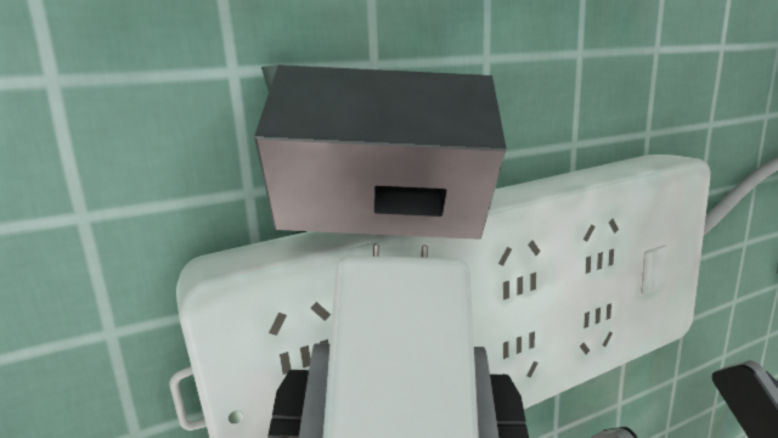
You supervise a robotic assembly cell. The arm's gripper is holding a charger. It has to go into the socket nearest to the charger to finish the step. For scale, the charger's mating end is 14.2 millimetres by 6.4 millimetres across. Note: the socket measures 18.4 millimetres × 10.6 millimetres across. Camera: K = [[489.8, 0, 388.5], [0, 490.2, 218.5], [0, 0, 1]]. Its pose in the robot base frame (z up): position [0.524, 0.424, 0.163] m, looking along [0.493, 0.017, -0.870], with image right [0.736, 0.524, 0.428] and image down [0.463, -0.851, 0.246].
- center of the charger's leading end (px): (400, 248)
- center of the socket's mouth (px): (409, 201)
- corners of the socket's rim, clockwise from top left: (374, 185), (447, 188), (442, 216), (373, 213)
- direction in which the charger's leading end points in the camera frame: [0.02, -0.90, 0.44]
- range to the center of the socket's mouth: 12.8 cm
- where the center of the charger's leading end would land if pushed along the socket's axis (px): (400, 227)
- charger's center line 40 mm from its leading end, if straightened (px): (397, 397)

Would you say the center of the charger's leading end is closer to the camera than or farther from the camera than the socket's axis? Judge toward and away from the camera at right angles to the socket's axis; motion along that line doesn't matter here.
farther

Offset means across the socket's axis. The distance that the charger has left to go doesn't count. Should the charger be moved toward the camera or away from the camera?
toward the camera

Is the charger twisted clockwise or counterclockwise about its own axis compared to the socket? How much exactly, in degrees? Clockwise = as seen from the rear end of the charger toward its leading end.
counterclockwise, 1 degree

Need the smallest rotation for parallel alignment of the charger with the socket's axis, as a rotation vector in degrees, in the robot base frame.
[-11, -8, -7]

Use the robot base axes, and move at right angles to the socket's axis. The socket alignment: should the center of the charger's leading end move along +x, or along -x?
-x

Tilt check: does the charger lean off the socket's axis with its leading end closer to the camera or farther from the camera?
closer

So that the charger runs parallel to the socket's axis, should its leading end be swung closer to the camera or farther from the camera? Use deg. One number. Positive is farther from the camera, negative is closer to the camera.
15

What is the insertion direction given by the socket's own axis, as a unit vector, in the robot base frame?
[0.00, 0.67, -0.74]

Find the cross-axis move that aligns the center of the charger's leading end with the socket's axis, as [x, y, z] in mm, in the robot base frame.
[-5.4, 6.7, 6.0]
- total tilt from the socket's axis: 15 degrees
